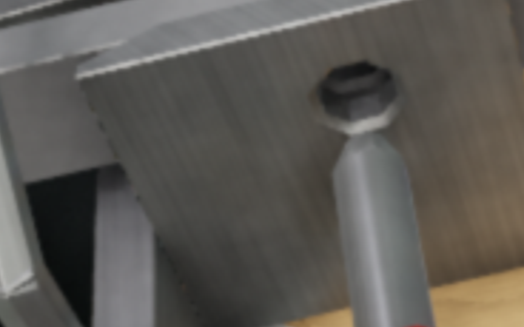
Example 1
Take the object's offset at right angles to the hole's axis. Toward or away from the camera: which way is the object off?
Toward the camera
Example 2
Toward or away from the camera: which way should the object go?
Away from the camera
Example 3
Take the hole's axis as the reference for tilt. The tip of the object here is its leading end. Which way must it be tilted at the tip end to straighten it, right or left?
right
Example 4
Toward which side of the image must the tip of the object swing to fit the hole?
Right
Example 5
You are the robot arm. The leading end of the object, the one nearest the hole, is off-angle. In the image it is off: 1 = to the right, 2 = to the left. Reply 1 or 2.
2
